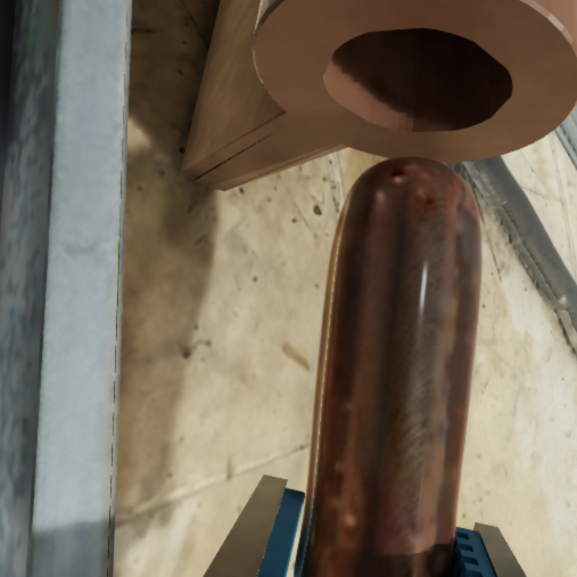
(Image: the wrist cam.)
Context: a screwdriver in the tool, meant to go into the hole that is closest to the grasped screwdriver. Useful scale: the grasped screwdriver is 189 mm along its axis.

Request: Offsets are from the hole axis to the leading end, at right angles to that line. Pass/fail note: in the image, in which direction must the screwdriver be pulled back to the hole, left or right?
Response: Left
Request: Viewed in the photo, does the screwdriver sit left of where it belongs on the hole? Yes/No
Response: No
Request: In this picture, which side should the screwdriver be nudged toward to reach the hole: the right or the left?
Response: It should be nudged toward the left.
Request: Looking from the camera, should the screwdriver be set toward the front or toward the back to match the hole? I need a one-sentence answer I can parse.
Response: It should be set toward the front.
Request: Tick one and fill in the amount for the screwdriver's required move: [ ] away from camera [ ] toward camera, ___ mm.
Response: Toward camera, 15.5 mm
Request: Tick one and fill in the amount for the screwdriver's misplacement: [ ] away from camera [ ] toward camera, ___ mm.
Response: Away from camera, 15.5 mm
